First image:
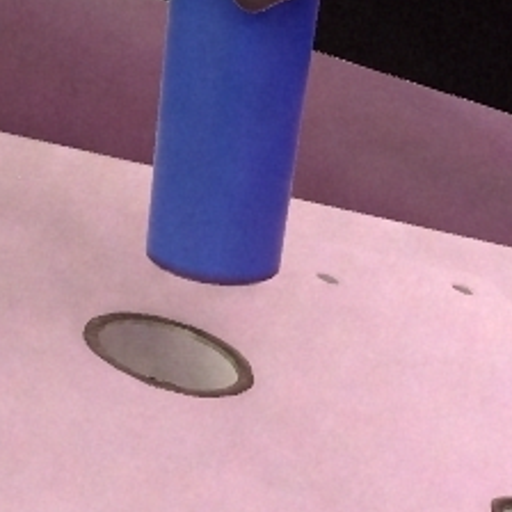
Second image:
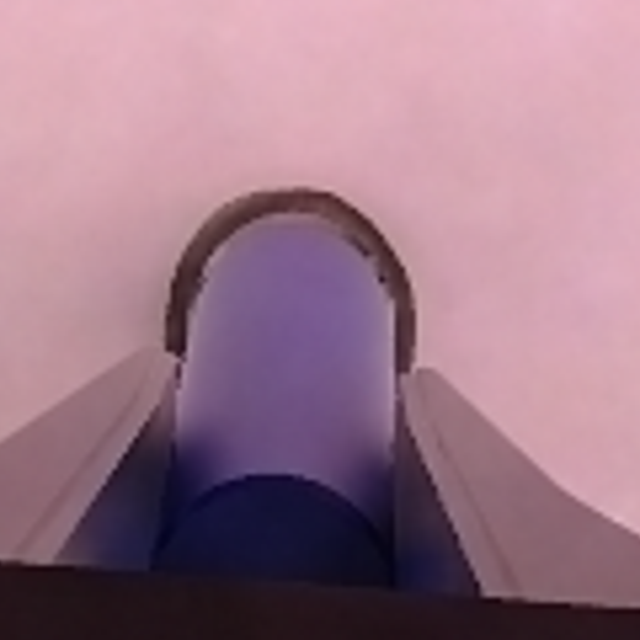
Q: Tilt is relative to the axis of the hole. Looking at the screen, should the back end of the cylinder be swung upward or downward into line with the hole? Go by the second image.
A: upward
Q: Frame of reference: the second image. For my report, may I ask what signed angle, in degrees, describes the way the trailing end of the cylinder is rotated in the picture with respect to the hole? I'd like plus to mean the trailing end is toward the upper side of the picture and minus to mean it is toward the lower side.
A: -10°
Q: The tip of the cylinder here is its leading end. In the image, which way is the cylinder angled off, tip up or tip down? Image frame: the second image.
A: Tip up
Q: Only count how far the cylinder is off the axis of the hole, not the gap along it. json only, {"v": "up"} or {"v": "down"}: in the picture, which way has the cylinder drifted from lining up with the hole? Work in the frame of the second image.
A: {"v": "up"}
